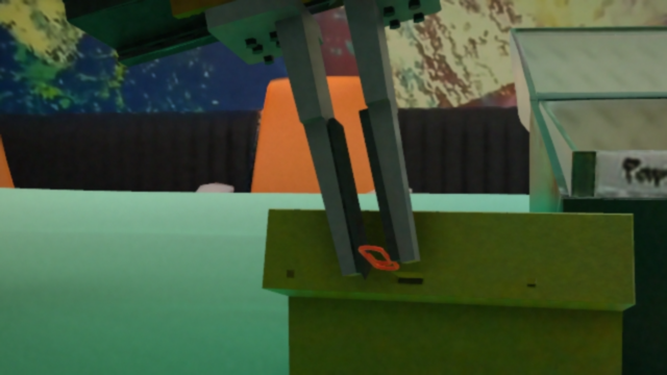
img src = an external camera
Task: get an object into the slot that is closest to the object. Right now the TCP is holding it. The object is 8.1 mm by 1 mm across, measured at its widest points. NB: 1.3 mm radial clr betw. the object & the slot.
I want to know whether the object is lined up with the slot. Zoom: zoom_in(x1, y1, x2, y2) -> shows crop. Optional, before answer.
zoom_in(320, 230, 430, 340)
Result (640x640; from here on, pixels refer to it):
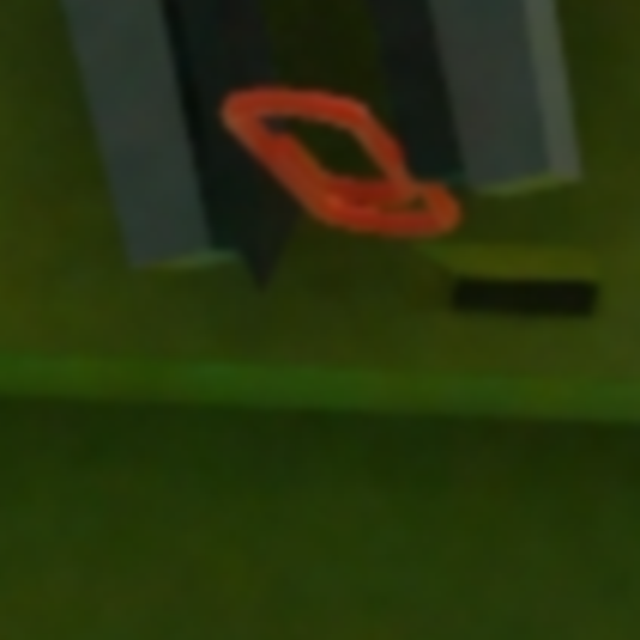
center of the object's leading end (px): (399, 225)
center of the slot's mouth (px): (500, 279)
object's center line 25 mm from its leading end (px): (301, 113)
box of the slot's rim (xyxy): [401, 242, 599, 317]
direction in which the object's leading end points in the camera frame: [0.25, 0.31, 0.92]
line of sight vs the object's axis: 16.2°

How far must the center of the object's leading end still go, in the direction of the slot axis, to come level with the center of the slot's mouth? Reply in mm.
Hard to tell when looking along the axis: probably 0 to 14 mm. A look from the side would help.
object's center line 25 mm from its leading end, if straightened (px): (310, 160)
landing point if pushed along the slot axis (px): (417, 239)

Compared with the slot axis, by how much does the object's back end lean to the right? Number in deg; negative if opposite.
-1.0

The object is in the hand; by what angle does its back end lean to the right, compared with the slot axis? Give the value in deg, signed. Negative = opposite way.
-1.0

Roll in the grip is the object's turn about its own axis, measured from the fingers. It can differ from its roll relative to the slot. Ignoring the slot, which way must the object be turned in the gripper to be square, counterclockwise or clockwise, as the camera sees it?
It must be turned counterclockwise in the gripper.

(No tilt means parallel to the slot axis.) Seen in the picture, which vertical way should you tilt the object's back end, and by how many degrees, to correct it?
Down, 5.2°

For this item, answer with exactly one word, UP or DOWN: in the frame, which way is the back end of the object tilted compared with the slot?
UP

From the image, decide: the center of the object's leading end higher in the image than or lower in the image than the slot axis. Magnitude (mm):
higher, 2.3 mm
